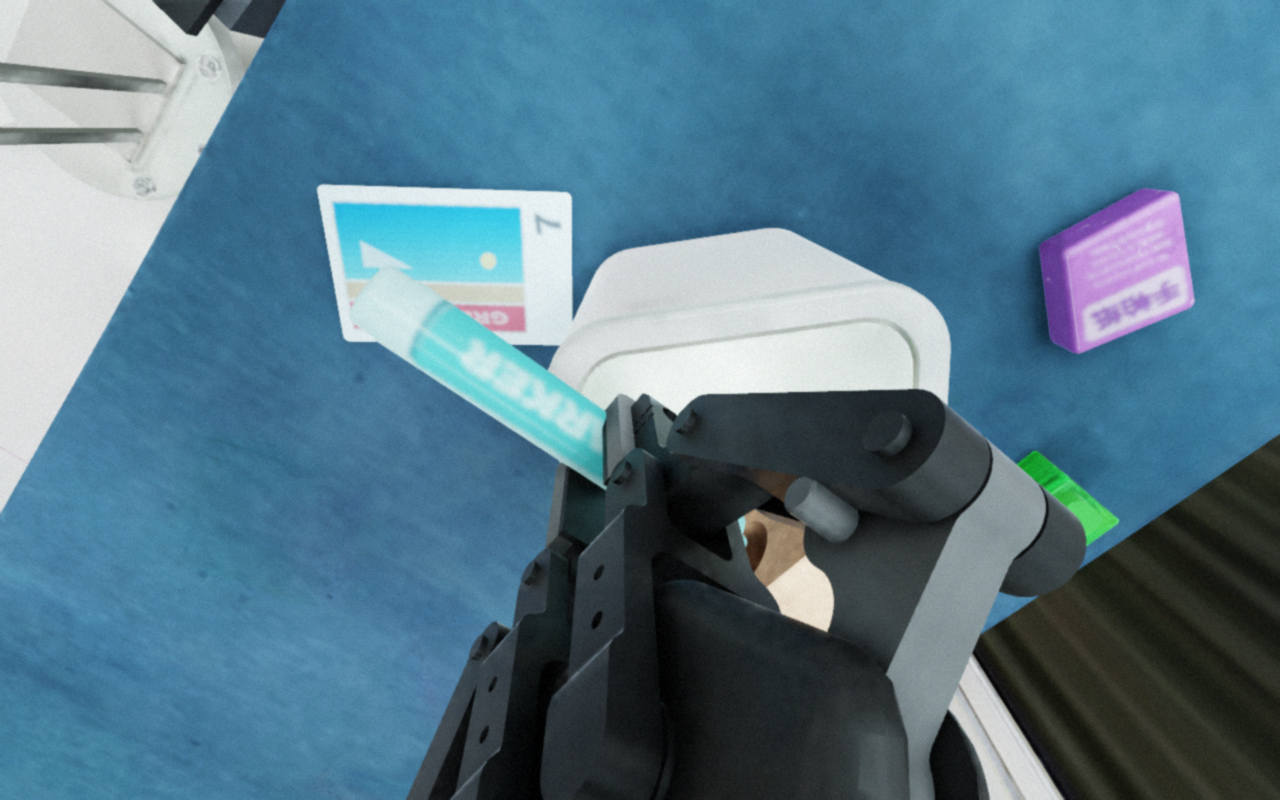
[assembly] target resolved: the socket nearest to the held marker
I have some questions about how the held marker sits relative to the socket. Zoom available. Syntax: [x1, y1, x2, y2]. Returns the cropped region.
[670, 480, 820, 630]
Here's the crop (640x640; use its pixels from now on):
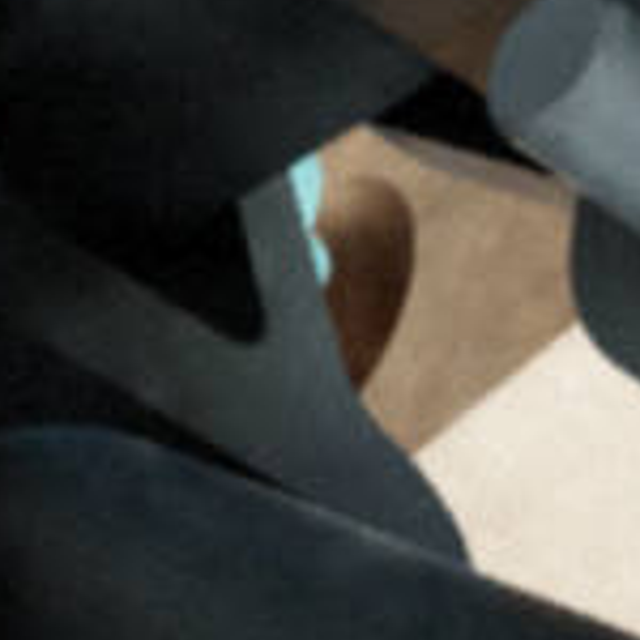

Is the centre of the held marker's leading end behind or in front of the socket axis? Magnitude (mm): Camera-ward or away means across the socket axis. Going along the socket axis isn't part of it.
in front, 1.8 mm

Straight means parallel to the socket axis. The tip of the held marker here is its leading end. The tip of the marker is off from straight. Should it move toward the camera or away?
toward

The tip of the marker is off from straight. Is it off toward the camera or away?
away
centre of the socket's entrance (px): (301, 321)
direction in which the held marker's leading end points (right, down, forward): [0.78, 0.56, 0.28]
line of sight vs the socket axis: 61 degrees
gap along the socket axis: 1.3 mm
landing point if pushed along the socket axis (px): (337, 288)
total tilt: 3 degrees
